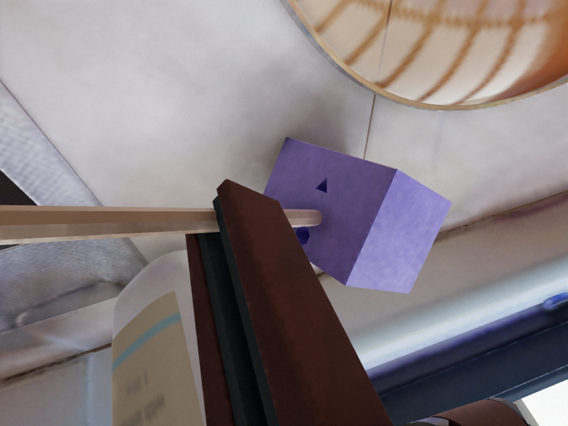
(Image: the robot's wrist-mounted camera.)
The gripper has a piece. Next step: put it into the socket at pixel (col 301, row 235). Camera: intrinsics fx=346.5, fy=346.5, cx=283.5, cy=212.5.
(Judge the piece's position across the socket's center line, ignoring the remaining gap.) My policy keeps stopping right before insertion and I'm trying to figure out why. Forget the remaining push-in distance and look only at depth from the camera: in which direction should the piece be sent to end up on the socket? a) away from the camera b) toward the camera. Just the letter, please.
a
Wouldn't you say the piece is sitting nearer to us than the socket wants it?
Yes
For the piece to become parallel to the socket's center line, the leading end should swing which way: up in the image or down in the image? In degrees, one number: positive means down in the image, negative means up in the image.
9
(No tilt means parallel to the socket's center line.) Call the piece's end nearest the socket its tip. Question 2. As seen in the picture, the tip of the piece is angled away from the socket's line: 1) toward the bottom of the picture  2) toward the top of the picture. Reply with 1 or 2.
2
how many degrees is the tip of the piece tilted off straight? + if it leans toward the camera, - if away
-17°
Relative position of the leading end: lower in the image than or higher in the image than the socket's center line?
higher
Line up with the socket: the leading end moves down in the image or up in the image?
down
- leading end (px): (315, 217)
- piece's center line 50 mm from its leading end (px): (236, 219)
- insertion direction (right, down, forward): [0.71, 0.21, 0.67]
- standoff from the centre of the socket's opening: 3.5 mm
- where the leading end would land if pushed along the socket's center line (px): (320, 219)
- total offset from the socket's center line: 12.0 mm
